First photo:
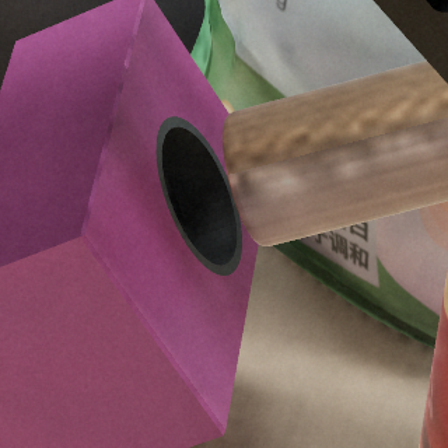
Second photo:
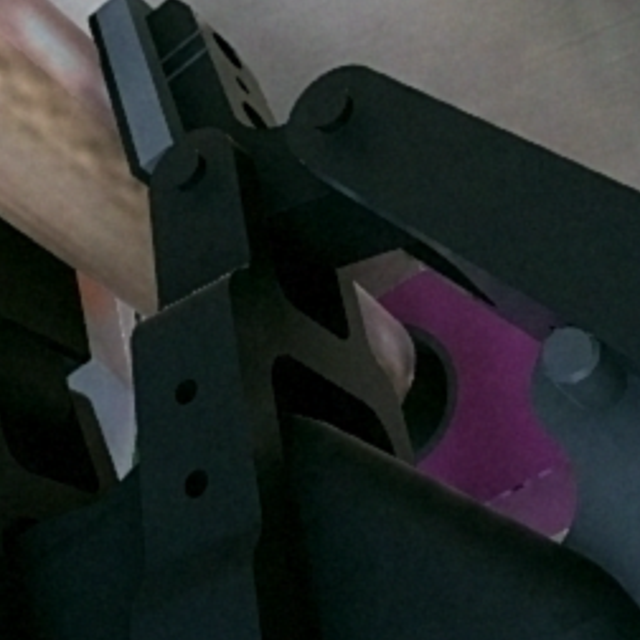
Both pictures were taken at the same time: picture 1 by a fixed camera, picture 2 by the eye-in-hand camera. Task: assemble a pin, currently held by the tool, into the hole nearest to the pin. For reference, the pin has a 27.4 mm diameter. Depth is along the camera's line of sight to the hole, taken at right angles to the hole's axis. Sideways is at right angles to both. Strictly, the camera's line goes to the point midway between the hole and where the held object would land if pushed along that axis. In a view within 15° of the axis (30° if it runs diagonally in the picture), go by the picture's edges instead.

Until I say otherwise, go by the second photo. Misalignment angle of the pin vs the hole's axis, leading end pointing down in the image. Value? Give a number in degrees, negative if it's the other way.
+1

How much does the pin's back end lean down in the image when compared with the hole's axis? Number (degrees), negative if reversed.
-1

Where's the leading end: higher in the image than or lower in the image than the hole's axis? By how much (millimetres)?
0.0 mm

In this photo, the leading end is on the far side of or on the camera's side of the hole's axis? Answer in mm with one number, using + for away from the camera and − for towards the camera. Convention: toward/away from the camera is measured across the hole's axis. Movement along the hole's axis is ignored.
+0.5

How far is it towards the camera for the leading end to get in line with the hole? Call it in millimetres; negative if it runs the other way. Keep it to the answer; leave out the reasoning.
+0.5

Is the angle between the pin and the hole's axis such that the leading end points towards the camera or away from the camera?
Towards
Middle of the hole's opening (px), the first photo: [200, 195]
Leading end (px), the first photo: [244, 180]
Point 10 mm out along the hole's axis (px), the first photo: [243, 179]
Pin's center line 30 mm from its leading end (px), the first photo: [389, 143]
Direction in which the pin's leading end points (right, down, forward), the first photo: [-0.94, 0.24, 0.25]
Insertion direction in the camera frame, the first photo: [-0.86, 0.32, 0.39]
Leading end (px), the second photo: [357, 379]
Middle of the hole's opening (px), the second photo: [380, 398]
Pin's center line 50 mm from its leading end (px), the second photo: [188, 243]
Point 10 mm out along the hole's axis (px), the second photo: [358, 381]
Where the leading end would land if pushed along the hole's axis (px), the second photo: [379, 396]
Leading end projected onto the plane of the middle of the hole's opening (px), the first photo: [201, 197]
